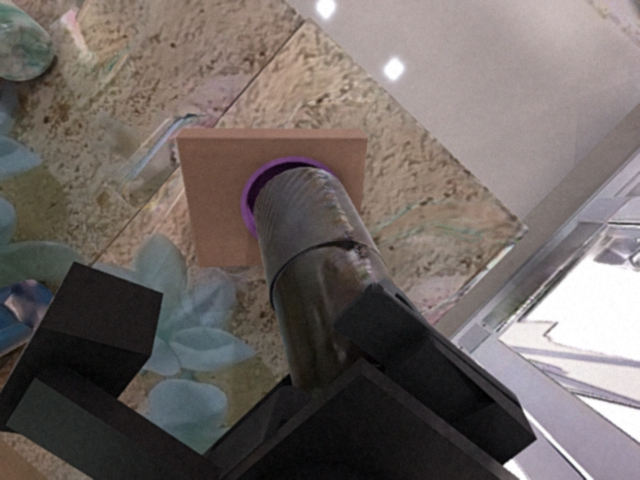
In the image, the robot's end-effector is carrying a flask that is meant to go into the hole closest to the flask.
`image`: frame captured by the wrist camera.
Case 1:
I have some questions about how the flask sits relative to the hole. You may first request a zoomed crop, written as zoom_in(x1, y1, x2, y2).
zoom_in(150, 60, 470, 380)
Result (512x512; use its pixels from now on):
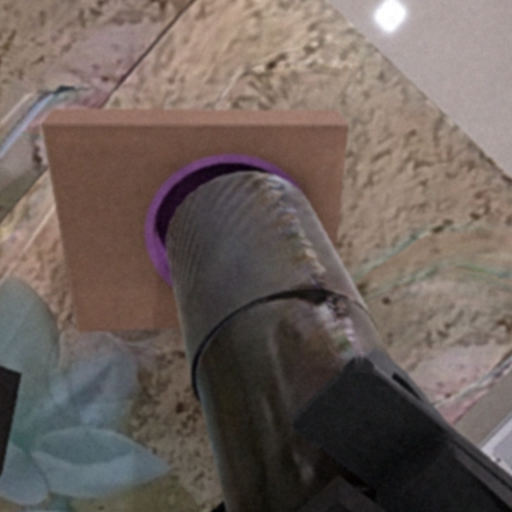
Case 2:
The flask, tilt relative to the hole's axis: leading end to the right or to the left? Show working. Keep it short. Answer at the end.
Leading end at (242, 240)
50 mm back along its center line: (264, 299)
If it were straight, that would be at (251, 291)
The difference has a component of 11.7 px to the right
At about 2.22 px/mm, that's 11.7 / 2.22 = 5.3 mm
Its rear end leans asin(5.3 / 50) = 6° that way, so its leading end points to the left
Answer: Left
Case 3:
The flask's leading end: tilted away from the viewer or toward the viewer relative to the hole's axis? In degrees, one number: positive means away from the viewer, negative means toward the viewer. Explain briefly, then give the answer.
Leading end at (242, 240)
50 mm back along its center line: (264, 299)
If it were straight, that would be at (251, 291)
The difference has a component of 10.6 px away from the viewer
At about 1.87 px/mm, that's 10.6 / 1.87 = 5.7 mm
Its rear end leans asin(5.7 / 50) = 7° that way, so its leading end points toward the viewer
Answer: -7
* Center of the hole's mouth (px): (230, 235)
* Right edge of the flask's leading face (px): (316, 225)
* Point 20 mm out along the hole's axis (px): (232, 253)
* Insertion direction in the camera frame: [-0.12, -0.52, 0.85]
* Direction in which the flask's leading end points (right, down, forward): [-0.23, -0.59, 0.77]
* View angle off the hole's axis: 26°
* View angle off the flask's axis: 34°
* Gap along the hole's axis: 7.9 mm
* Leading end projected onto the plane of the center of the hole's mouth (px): (241, 234)
